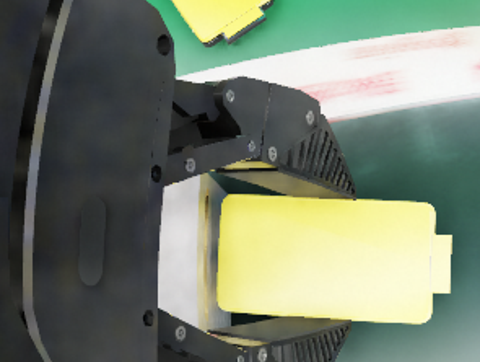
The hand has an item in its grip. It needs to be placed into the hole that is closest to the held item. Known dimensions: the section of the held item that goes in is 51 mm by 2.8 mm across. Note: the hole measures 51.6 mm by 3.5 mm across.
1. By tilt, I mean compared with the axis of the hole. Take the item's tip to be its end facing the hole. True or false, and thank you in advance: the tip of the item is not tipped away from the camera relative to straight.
False
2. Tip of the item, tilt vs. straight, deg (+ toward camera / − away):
-5.8°
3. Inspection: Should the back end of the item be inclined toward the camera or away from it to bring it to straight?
The back end should be inclined 5.8° away from the camera.
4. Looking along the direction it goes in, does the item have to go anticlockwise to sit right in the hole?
No
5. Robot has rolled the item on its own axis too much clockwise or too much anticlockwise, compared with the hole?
anticlockwise
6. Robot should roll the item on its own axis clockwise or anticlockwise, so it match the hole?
clockwise
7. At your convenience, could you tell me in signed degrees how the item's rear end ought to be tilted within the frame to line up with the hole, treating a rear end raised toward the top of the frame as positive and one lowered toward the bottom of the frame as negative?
+5.6°
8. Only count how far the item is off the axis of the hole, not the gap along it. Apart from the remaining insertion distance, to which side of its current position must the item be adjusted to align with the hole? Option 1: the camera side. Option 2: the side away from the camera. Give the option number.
1
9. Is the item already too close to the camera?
No
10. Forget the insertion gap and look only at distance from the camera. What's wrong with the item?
Too far from the camera.
